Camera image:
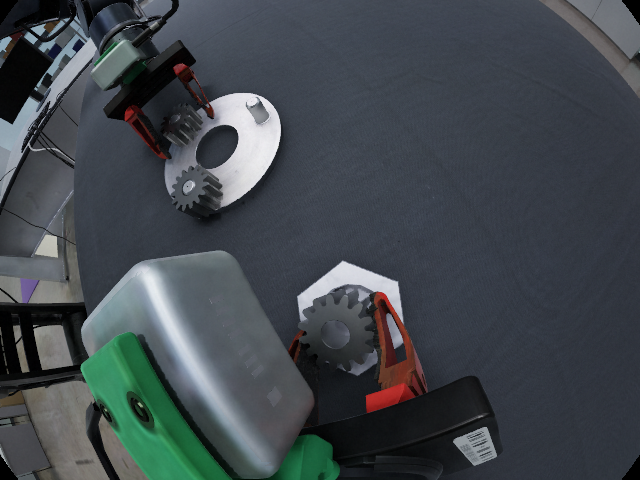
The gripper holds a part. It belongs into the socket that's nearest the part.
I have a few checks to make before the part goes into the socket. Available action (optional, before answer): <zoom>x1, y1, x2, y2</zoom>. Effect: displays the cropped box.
<zoom>290, 240, 420, 370</zoom>
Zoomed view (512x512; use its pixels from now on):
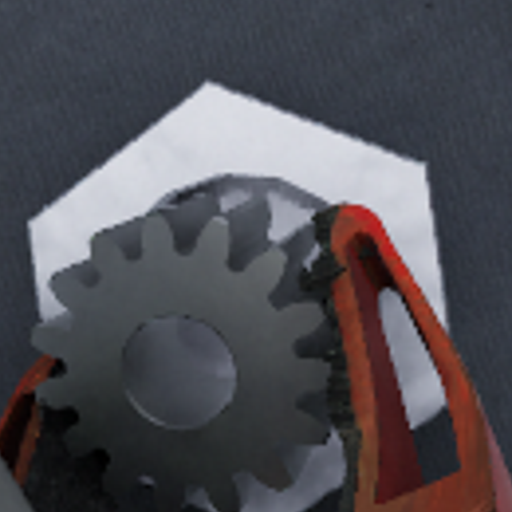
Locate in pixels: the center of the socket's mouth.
[239, 313]
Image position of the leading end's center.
[226, 329]
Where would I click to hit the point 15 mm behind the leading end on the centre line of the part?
[199, 353]
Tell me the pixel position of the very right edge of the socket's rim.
[381, 310]
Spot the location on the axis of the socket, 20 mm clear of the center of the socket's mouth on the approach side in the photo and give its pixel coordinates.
[227, 327]
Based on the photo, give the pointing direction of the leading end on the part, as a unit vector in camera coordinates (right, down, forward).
[0.34, 0.07, 0.94]
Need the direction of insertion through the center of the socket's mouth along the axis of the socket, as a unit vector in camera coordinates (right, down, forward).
[0.19, 0.20, 0.96]
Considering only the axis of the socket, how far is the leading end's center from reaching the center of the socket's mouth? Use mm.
Unclear from nearly end-on: probably 0 to 17 mm. A look from the side would settle it.
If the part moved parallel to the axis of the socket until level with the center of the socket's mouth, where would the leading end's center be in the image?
[228, 326]
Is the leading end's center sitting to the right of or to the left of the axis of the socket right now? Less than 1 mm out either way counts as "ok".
Left
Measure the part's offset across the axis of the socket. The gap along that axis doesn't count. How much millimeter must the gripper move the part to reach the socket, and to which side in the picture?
2 mm to the right
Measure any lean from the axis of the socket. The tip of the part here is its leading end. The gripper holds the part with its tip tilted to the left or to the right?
The tip is tilted to the right.
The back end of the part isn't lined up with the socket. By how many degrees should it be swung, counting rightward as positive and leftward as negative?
+9°
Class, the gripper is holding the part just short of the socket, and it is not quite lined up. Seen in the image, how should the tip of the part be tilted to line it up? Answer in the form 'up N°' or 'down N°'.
down 7°
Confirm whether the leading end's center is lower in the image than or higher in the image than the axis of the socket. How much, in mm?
2 mm lower
